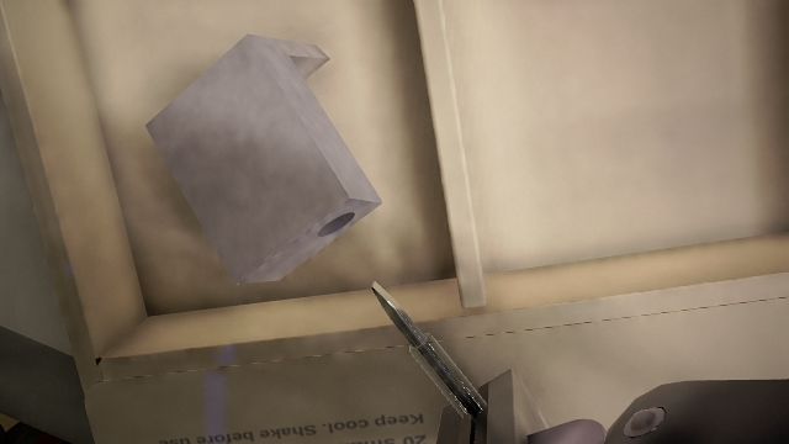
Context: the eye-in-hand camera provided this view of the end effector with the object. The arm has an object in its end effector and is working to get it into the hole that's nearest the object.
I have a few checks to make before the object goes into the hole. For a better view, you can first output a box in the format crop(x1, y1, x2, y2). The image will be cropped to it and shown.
crop(220, 124, 540, 444)
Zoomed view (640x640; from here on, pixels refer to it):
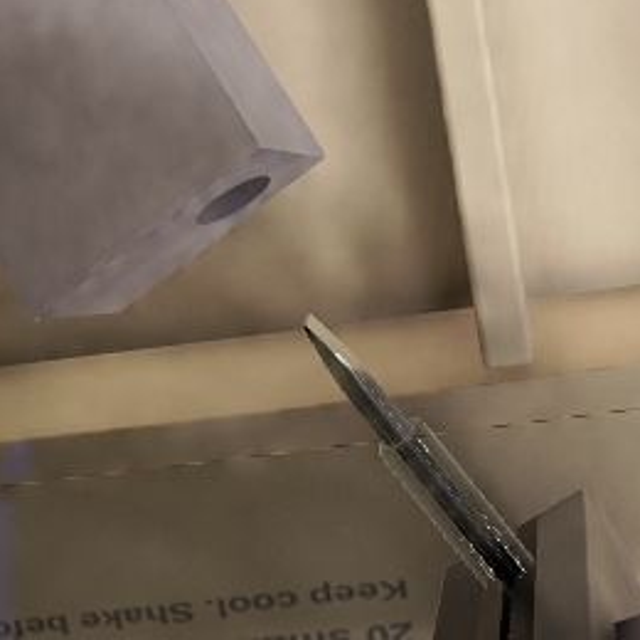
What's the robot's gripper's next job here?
Swing the object's rear end 7 degrees left and 25 degrees towards the camera, pivoting on its leading end. Then push it straight in.
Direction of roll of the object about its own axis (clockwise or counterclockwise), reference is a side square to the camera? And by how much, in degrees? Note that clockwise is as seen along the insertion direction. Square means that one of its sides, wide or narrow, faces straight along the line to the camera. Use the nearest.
Counterclockwise, 21 degrees
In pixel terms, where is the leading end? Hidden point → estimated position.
(306, 320)
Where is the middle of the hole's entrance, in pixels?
(233, 200)
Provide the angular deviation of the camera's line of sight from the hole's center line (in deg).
75 degrees
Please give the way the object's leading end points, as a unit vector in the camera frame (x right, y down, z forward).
[-0.60, -0.77, -0.22]
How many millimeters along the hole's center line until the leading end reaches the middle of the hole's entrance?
12.0 mm
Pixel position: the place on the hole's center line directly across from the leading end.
(306, 320)
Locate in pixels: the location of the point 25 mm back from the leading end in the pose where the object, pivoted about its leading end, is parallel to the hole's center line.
(470, 588)
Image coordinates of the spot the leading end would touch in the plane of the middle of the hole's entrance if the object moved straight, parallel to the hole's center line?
(233, 200)
